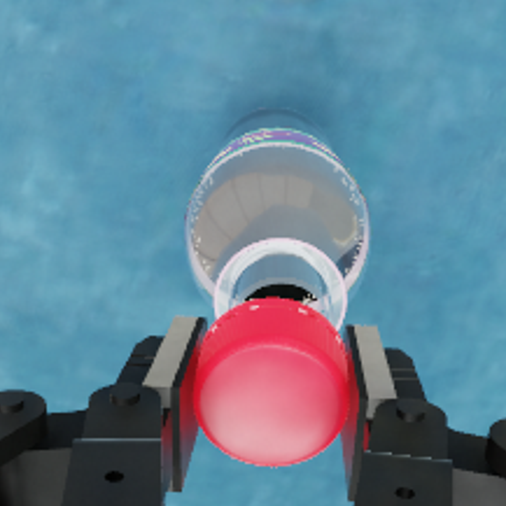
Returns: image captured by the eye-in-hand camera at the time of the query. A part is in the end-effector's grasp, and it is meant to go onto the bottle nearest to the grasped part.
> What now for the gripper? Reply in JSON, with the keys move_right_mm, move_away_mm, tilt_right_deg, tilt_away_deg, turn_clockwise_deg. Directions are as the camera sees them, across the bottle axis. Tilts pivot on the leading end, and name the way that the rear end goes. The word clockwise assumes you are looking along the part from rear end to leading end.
{"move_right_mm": 2.0, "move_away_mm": -1.4, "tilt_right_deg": 2, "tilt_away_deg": -4, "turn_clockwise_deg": 0}
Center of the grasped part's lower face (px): (272, 364)
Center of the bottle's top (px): (281, 328)
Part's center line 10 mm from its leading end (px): (271, 389)
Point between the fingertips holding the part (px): (272, 374)
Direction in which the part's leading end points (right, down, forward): [0.02, -0.35, 0.94]
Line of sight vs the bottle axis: 22°
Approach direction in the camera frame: [-0.01, -0.28, 0.96]
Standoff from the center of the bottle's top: 16.4 mm
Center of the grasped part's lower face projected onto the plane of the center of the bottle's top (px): (272, 334)
